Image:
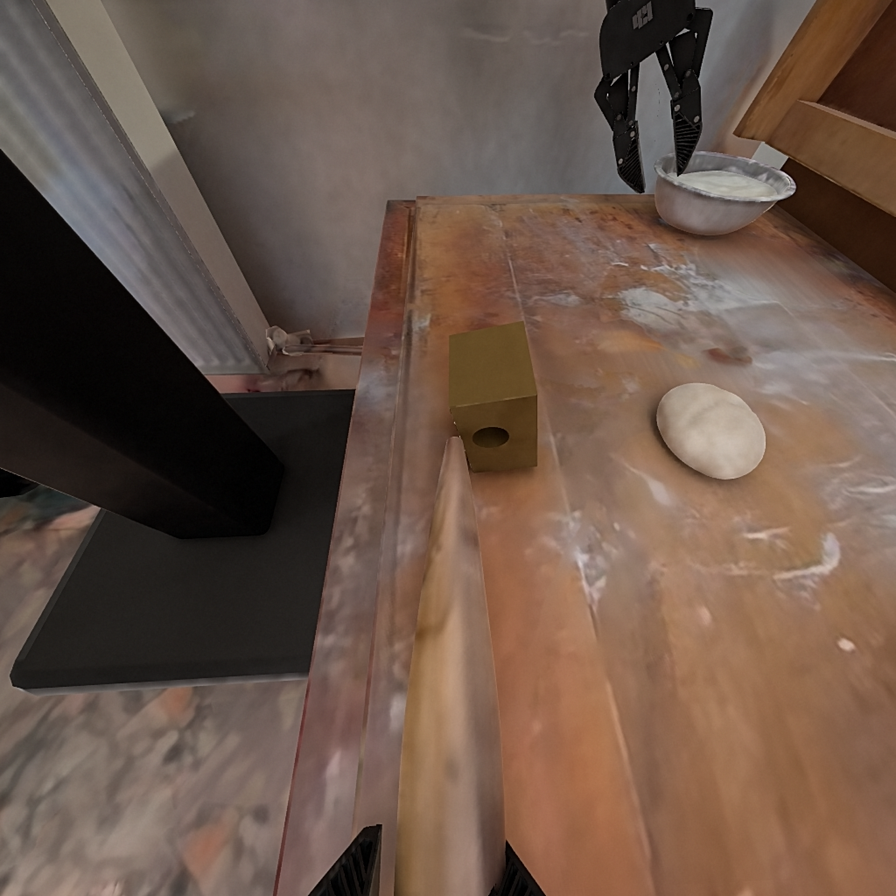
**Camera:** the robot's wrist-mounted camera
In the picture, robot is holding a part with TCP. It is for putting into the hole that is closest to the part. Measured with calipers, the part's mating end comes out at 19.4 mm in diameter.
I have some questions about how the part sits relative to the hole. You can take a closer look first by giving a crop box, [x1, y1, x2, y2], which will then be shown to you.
[330, 370, 550, 590]
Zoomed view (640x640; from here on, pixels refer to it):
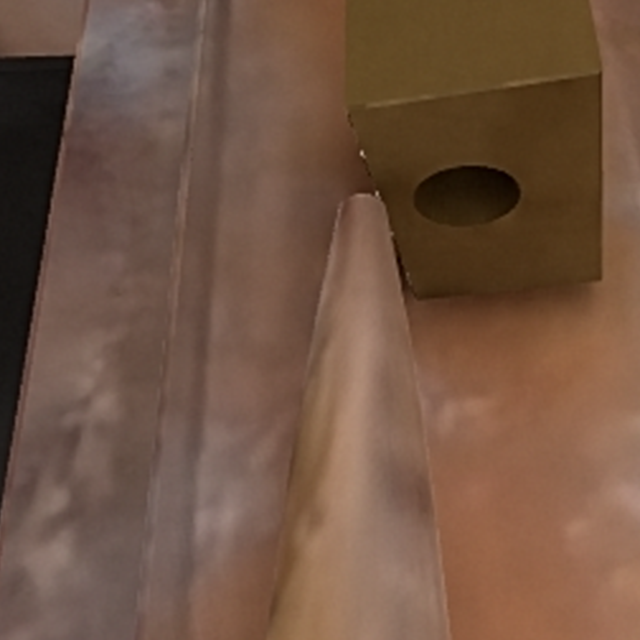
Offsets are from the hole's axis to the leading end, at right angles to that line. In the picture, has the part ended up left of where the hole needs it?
Yes
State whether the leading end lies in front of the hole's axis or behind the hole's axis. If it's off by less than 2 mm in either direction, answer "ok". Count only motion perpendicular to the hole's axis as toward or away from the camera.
In front
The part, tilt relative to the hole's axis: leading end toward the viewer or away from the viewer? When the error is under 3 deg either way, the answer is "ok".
ok
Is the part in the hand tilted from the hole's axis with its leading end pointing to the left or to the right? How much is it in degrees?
Right, 0.7 deg
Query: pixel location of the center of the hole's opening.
(466, 197)
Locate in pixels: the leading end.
(362, 199)
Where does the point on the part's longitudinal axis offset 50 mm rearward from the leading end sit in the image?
(359, 464)
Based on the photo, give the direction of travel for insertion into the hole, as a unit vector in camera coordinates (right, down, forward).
[0.01, -0.85, 0.53]
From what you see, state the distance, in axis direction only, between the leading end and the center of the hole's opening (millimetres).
4.0 mm
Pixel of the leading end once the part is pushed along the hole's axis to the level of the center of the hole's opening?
(362, 181)
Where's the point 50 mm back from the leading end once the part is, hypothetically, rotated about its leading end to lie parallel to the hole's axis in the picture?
(363, 465)
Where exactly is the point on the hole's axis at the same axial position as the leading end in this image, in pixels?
(467, 214)
